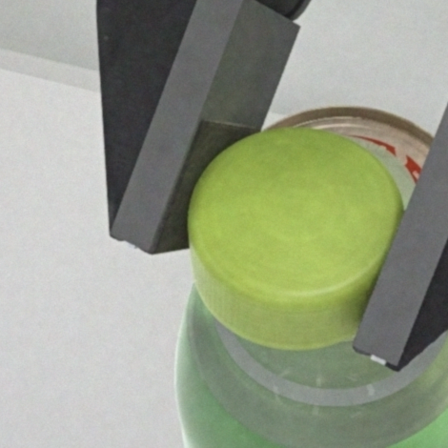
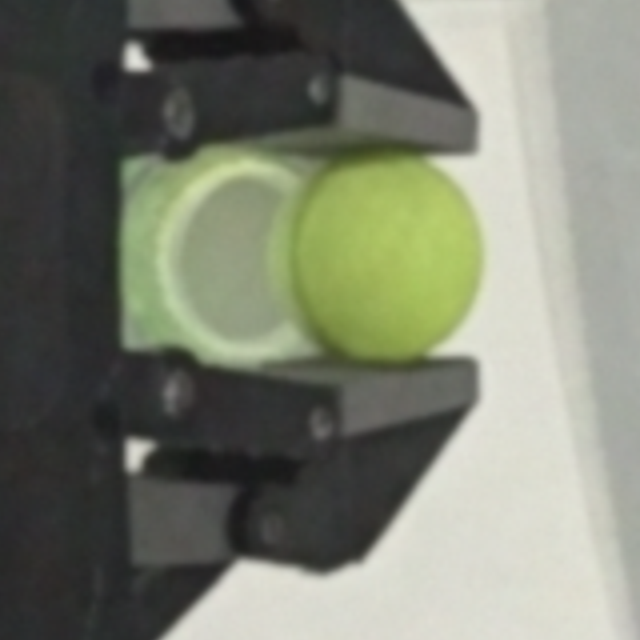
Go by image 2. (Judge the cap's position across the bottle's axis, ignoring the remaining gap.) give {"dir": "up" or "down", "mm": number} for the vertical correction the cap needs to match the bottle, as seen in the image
{"dir": "down", "mm": 1.0}
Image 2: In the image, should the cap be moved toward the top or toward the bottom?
Bottom
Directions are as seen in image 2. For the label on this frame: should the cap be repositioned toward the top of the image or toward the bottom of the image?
Bottom
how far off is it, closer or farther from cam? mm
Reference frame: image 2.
farther, 14.4 mm
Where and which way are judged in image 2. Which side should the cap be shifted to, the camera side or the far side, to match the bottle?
The camera side, 14.4 mm.
